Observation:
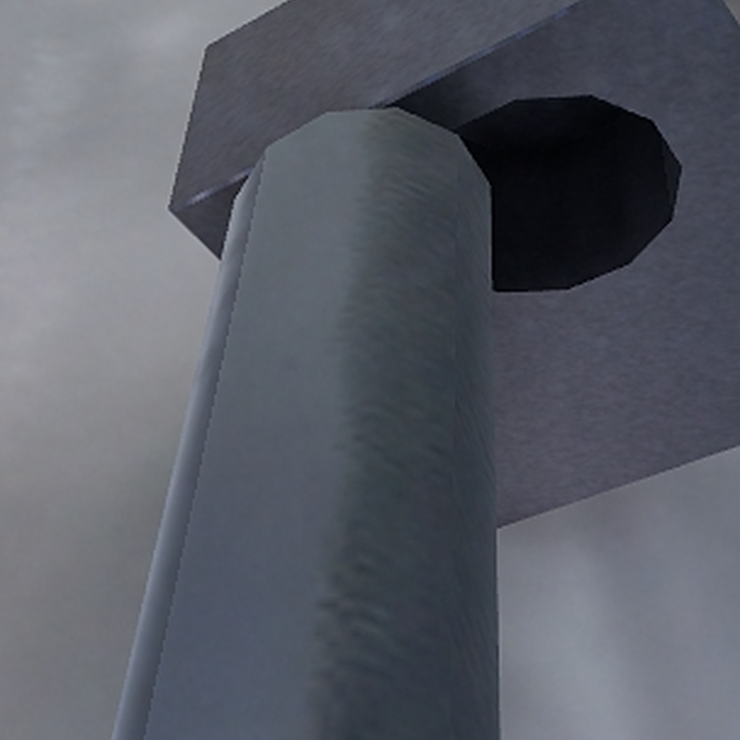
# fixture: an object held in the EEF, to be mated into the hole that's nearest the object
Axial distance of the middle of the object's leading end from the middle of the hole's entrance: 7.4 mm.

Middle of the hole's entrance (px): (541, 200)
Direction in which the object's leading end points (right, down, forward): [0.07, -0.51, 0.85]
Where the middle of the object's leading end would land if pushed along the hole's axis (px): (363, 184)
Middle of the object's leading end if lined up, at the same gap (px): (543, 235)
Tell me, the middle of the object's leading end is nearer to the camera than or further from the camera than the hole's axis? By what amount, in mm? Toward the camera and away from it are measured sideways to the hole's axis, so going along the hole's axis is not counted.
2.3 mm nearer
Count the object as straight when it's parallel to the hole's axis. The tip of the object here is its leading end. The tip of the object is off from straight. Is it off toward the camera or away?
away
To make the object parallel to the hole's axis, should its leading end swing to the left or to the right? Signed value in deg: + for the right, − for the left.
+1
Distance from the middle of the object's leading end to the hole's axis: 25.6 mm
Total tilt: 10°
